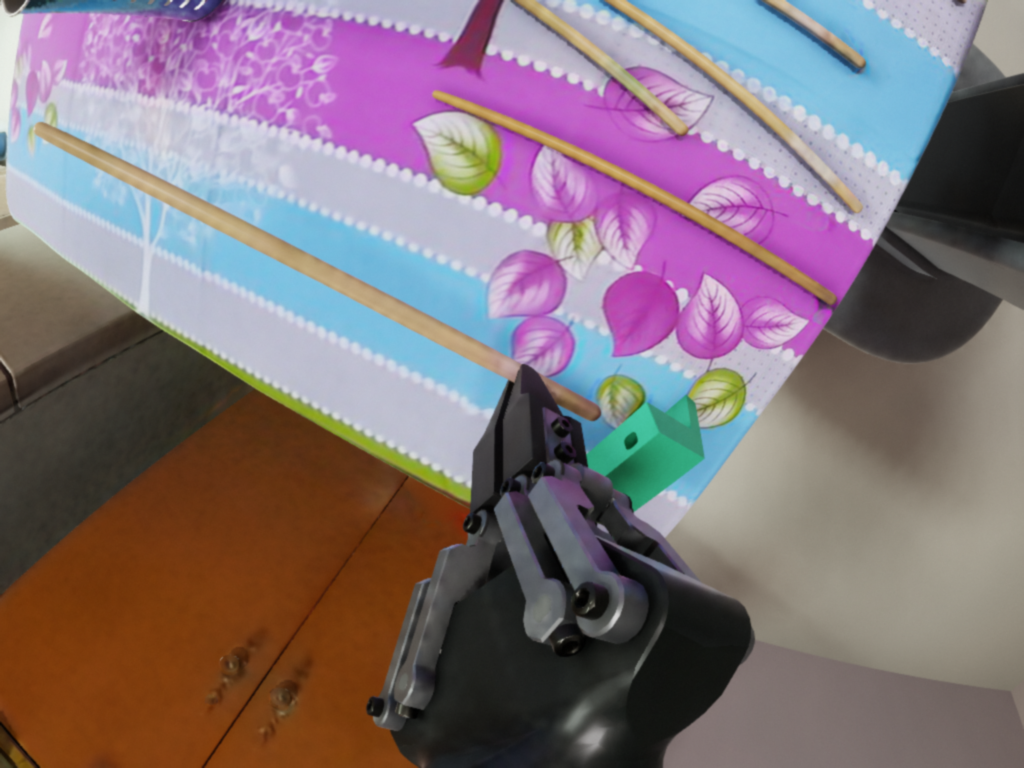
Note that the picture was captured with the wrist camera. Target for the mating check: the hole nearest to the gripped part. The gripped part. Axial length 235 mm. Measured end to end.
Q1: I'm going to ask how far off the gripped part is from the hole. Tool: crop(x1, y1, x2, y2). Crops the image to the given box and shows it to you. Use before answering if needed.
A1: crop(540, 330, 710, 500)
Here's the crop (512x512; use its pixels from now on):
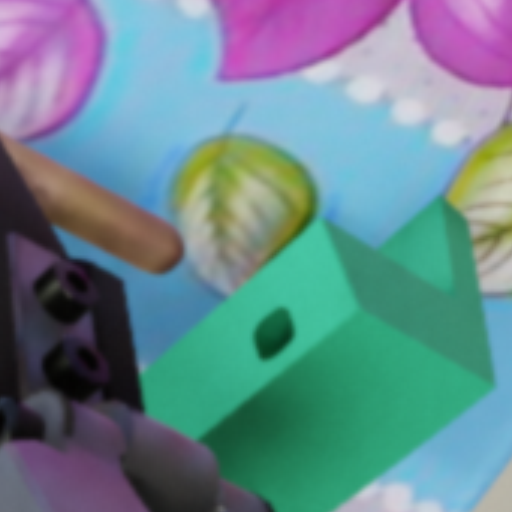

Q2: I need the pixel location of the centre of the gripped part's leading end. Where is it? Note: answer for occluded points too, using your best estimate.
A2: (175, 256)

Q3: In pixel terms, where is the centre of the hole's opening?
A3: (273, 333)

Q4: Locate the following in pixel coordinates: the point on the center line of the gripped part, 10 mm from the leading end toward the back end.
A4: (119, 227)

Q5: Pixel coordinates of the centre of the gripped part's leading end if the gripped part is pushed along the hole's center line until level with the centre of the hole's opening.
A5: (322, 336)

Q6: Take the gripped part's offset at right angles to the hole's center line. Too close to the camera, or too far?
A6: Too close.

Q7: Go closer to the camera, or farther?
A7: Farther.

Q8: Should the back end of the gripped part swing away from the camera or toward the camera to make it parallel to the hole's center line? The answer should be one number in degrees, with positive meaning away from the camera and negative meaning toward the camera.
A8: -1

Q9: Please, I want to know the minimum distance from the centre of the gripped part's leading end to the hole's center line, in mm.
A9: 10
